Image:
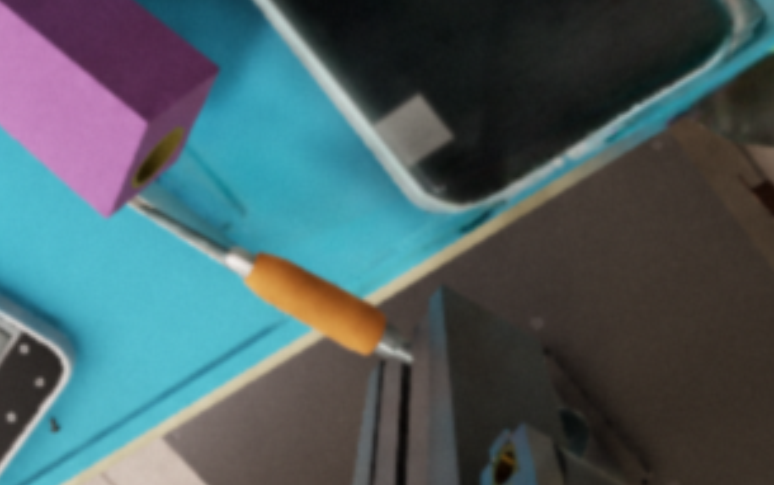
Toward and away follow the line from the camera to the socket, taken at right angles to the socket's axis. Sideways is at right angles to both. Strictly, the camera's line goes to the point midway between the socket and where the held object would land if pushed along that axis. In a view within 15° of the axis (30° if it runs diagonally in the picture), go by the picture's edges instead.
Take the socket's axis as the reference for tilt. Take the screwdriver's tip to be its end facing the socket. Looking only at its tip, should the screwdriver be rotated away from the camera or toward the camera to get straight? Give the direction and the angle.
Away from the camera, 13.2°

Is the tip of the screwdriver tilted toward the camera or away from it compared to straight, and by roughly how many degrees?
Toward the camera, 13.2°

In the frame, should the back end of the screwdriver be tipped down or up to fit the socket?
down

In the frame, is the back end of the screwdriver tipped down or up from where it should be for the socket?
up

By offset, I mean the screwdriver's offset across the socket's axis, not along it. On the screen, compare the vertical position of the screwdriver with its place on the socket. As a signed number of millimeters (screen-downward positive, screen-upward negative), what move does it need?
-9.5 mm

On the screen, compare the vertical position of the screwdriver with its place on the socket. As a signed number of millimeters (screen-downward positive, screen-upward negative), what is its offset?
+9.5 mm

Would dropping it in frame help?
No
